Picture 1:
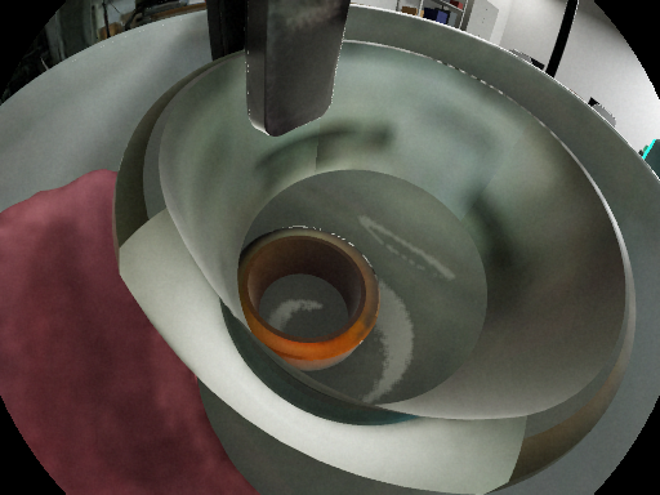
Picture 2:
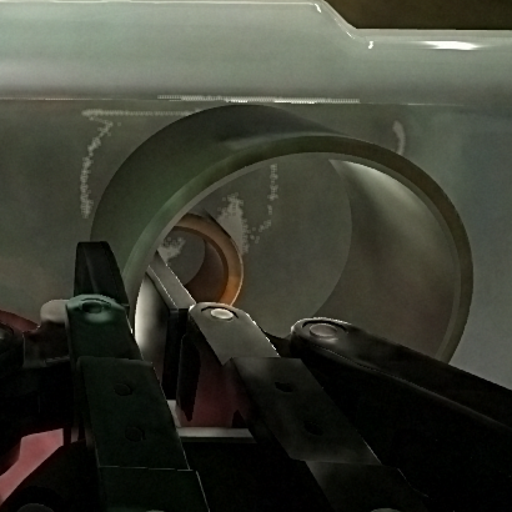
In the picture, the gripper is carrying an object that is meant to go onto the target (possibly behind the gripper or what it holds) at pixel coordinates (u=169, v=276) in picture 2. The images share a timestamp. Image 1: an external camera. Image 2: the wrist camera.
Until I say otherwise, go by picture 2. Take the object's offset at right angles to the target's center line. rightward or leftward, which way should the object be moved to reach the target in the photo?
leftward
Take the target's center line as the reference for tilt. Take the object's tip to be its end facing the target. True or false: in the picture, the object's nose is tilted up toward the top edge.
True
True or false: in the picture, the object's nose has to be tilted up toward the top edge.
False
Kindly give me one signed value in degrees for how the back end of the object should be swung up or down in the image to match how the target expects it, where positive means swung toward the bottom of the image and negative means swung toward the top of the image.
-2°
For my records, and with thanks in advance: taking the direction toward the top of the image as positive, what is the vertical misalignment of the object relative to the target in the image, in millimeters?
+14.3 mm
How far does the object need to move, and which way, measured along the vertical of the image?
14.3 mm toward the bottom
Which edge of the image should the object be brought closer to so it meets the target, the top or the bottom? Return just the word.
bottom
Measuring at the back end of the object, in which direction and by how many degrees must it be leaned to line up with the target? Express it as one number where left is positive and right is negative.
+3°
